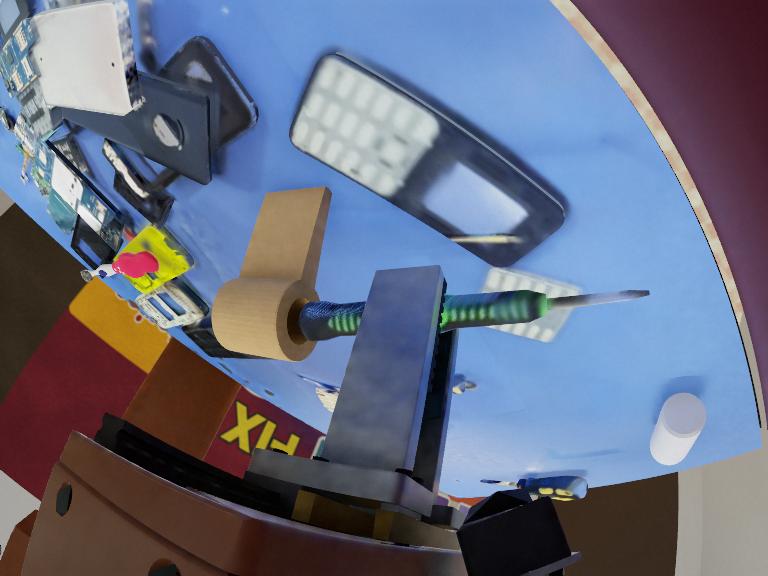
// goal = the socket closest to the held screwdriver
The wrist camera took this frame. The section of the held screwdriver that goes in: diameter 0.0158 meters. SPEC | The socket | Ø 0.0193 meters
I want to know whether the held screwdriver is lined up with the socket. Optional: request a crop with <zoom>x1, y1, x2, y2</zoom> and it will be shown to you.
<zoom>240, 260, 350, 370</zoom>
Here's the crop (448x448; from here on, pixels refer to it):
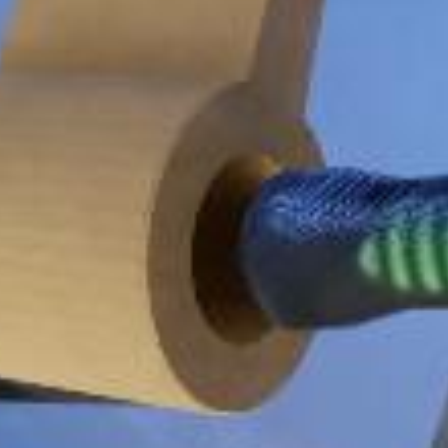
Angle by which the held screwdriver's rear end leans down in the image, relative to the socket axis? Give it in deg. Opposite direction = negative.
-8
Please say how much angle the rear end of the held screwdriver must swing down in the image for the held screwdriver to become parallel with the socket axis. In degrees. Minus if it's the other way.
8
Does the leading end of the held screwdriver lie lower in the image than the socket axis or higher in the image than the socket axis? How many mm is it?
0 mm
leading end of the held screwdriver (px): (269, 252)
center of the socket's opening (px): (248, 249)
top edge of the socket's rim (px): (257, 152)
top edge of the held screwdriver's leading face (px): (268, 184)
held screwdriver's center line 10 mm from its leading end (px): (355, 247)
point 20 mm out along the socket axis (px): (423, 265)
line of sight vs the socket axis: 56°
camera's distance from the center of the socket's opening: 15.8 cm
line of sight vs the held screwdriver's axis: 57°
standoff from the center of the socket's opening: 2 mm
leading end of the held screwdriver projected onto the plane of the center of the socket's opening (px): (251, 250)
